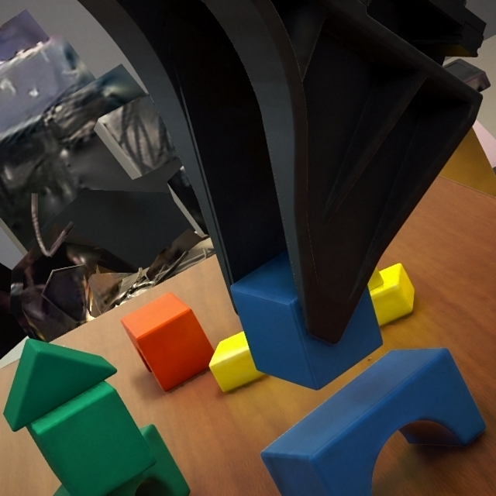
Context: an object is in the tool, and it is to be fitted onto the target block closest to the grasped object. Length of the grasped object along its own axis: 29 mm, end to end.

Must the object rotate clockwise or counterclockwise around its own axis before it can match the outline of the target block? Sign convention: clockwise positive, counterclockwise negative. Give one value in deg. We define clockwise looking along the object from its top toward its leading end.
0
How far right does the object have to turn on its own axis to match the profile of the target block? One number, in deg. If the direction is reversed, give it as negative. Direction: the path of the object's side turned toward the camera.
0
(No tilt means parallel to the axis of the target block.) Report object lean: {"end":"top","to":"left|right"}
{"end":"top","to":"right"}
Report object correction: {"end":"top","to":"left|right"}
{"end":"top","to":"left"}
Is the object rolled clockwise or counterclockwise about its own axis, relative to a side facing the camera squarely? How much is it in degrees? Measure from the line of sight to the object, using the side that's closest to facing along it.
35° counterclockwise
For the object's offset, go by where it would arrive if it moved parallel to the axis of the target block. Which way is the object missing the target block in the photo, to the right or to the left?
It's missing it to the left.
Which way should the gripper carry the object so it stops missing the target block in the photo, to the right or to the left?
It should carry it to the right.
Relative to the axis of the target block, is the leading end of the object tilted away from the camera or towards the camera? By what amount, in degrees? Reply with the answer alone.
12° away
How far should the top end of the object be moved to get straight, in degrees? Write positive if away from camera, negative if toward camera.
+12°
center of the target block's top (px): (353, 398)
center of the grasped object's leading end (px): (319, 357)
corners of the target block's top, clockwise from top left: (256, 453), (390, 348), (449, 345), (310, 457)
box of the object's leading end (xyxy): [254, 326, 386, 392]
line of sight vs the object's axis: 62°
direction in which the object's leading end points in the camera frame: [0.27, 0.88, 0.39]
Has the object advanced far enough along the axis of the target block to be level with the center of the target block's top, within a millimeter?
no
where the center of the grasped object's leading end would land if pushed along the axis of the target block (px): (344, 406)
